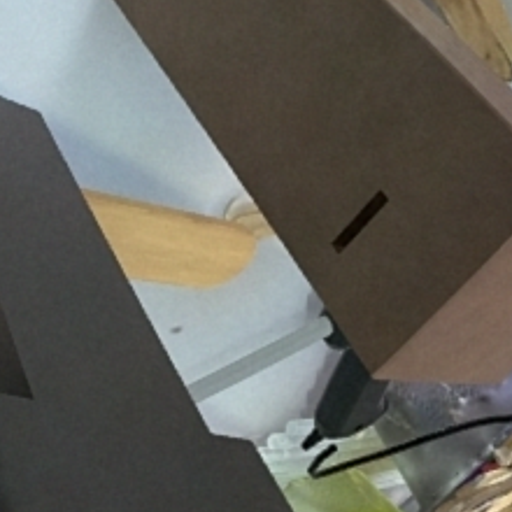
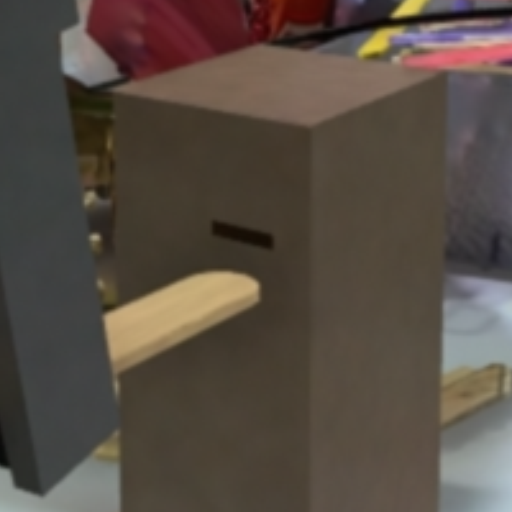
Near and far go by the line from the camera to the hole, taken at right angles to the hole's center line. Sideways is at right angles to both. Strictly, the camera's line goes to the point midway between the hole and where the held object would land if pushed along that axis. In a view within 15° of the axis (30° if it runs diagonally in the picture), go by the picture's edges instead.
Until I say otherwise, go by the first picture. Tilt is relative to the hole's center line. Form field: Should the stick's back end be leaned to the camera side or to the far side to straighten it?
The back end should be leaned 2° to the far side.
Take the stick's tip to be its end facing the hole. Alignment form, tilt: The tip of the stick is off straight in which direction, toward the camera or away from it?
The tip is off straight by 2° away from the camera.
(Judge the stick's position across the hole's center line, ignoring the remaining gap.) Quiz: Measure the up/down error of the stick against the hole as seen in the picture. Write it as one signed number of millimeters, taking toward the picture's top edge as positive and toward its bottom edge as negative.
-9.3 mm
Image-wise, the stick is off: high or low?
Low
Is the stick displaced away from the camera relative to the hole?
Yes
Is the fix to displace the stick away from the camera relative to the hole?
No
